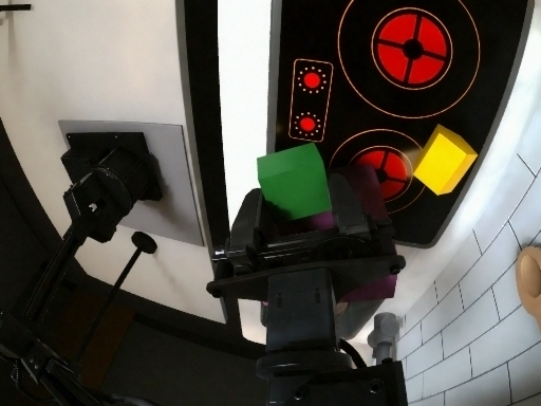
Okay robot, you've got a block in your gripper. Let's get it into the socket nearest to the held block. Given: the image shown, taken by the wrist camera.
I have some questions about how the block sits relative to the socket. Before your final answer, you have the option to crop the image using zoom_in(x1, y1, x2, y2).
zoom_in(220, 110, 400, 290)
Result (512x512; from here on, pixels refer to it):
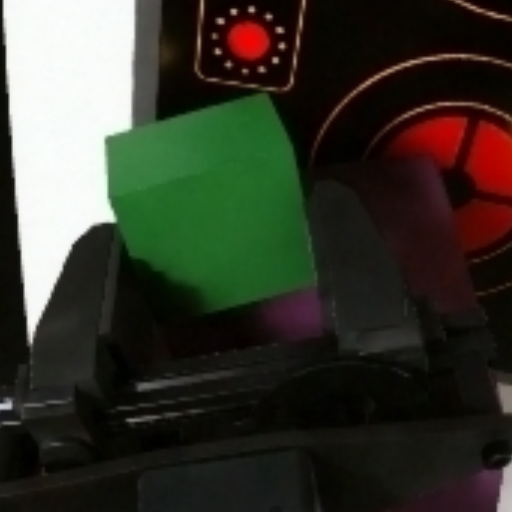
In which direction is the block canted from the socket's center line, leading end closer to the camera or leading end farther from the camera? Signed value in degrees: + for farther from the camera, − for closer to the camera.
0
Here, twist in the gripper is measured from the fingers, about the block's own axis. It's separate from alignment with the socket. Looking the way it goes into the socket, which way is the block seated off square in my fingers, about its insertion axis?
Counterclockwise
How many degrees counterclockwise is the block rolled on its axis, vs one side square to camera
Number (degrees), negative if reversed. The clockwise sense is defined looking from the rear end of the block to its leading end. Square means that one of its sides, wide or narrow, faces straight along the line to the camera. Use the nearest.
-1
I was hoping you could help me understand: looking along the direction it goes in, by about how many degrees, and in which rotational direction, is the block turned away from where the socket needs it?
12° counterclockwise
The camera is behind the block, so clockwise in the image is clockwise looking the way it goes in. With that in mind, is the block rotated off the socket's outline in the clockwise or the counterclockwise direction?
It's rotated off in the counterclockwise direction.
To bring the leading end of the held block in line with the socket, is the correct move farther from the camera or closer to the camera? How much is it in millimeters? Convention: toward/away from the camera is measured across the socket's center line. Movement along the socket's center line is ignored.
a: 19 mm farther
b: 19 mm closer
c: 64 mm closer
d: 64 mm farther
b
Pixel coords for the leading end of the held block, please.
(229, 270)
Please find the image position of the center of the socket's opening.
(241, 359)
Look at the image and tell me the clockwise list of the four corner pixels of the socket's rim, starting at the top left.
(160, 322), (331, 304), (336, 402), (143, 417)
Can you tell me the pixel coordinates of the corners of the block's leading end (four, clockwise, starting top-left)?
(148, 258), (294, 219), (319, 283), (156, 327)
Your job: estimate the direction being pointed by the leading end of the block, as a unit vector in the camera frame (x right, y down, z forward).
[0.28, 0.75, 0.60]
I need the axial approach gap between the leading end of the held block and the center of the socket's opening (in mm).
11 mm
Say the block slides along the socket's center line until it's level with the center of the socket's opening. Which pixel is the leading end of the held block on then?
(237, 303)
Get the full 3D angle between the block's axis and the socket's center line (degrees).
1 deg
